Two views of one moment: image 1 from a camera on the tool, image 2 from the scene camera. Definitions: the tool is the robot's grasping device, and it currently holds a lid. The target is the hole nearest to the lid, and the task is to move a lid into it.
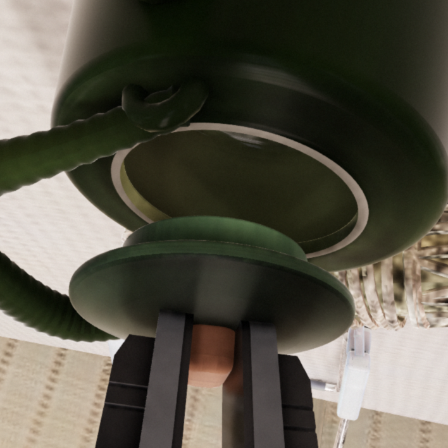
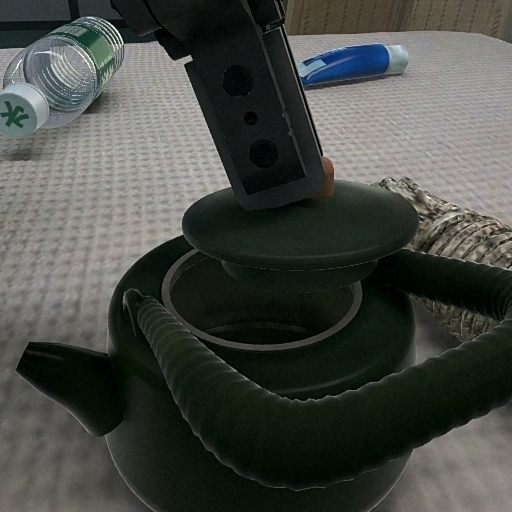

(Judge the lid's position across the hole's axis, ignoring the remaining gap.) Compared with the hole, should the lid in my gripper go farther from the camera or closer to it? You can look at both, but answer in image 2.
It should go farther from the camera.
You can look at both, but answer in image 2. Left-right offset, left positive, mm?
-10.0 mm
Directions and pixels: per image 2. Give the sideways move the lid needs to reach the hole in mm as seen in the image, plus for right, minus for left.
-10.0 mm
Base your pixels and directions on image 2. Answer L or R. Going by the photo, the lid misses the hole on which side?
R
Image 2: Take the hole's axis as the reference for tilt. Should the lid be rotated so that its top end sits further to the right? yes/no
yes
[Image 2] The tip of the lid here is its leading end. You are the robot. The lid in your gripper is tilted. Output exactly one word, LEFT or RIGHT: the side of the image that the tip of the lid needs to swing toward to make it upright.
LEFT
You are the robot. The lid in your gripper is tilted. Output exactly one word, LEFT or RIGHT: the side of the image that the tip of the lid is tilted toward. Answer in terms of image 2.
RIGHT
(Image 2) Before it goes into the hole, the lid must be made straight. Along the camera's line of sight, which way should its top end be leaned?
Toward the camera
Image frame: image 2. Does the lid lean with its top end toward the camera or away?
away
